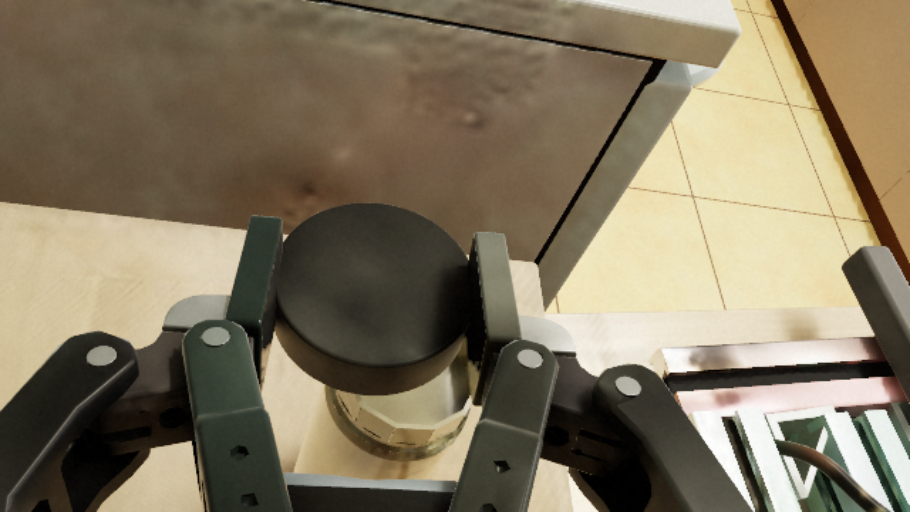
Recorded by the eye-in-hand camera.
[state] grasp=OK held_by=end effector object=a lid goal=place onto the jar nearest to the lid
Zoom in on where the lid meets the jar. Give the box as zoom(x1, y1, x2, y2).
zoom(150, 90, 570, 510)
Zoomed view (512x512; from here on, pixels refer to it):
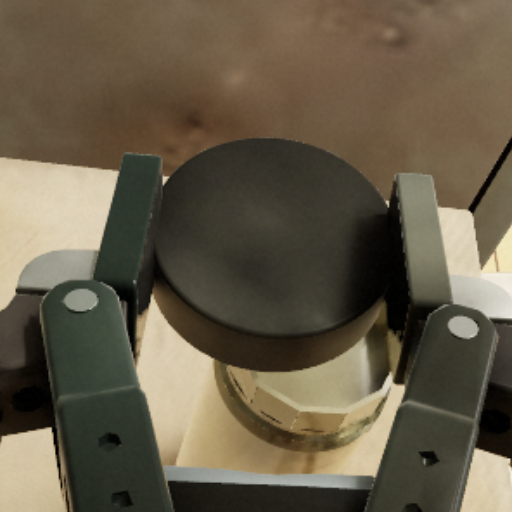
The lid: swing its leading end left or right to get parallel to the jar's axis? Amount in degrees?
5° left
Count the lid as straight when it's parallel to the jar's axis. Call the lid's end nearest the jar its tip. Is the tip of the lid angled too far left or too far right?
Too far right
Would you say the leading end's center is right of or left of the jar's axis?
left
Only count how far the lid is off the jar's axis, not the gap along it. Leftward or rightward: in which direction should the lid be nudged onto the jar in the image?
Rightward
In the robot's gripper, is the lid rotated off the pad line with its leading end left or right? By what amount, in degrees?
2° left
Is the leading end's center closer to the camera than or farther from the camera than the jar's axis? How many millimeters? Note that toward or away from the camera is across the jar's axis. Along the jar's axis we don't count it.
12.1 mm closer
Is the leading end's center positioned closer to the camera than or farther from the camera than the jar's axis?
closer
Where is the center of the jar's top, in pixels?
(320,332)
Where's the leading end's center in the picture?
(269,268)
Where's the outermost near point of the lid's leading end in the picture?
(225,365)
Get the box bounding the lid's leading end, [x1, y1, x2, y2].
[148, 177, 385, 372]
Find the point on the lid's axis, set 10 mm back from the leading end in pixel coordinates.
(275,239)
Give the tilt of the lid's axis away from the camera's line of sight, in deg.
35
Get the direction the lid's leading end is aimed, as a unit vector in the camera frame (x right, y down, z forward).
[-0.18, 0.61, 0.77]
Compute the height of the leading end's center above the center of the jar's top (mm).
34.7
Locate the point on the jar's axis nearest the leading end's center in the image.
(358,253)
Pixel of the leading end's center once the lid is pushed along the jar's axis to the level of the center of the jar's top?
(240,348)
